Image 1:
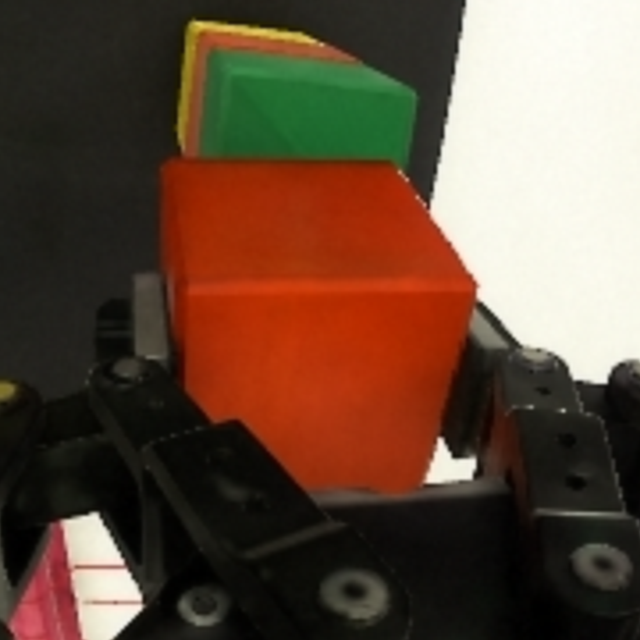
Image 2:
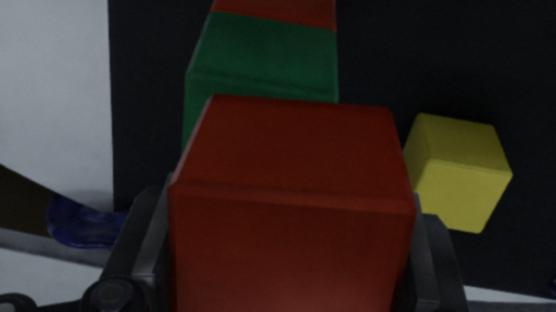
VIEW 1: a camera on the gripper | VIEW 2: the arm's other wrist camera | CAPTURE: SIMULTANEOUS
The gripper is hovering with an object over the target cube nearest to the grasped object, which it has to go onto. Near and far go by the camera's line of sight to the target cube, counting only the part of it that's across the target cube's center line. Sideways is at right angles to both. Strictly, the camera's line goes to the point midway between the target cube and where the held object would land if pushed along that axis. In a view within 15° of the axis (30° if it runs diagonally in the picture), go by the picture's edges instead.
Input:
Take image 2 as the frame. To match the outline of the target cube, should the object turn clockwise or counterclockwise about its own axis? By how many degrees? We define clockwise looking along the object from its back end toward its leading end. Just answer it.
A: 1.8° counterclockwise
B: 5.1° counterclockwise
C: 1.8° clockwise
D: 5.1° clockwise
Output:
D
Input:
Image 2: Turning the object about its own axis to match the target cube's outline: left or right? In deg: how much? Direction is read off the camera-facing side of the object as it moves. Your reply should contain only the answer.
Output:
Right, 5.1°
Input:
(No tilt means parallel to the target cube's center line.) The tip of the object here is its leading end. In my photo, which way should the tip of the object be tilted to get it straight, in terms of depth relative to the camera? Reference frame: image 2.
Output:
Toward the camera
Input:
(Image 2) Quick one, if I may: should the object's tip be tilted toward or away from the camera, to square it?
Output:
Toward
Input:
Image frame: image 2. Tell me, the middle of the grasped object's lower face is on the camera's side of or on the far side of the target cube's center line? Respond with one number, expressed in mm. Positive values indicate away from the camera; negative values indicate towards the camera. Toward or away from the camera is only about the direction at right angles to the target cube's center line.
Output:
-12.3
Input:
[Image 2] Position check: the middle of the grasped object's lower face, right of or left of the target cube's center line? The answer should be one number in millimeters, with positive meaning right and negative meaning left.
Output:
13.7
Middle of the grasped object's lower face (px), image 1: (273, 260)
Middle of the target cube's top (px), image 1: (313, 176)
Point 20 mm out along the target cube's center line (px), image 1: (332, 199)
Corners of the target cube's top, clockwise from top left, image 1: (228, 70), (419, 92), (387, 273), (207, 259)
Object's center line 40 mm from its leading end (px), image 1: (306, 372)
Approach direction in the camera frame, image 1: [0.00, -0.41, 0.91]
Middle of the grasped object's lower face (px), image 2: (293, 177)
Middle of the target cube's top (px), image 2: (253, 146)
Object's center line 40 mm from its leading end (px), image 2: (287, 265)
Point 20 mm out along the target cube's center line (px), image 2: (246, 184)
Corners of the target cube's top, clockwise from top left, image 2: (186, 74), (337, 98), (310, 208), (180, 188)
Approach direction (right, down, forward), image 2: [0.07, -0.61, 0.79]
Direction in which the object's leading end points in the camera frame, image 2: [0.06, -0.47, 0.88]
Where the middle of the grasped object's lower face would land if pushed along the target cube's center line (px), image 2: (297, 122)
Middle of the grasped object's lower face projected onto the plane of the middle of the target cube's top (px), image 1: (255, 220)
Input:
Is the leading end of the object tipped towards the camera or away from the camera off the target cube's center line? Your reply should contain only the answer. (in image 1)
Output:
Towards
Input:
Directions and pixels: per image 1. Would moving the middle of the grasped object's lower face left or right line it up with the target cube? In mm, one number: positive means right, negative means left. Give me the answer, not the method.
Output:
18.3
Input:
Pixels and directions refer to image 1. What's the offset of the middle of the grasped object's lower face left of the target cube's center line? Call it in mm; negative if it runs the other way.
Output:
18.3
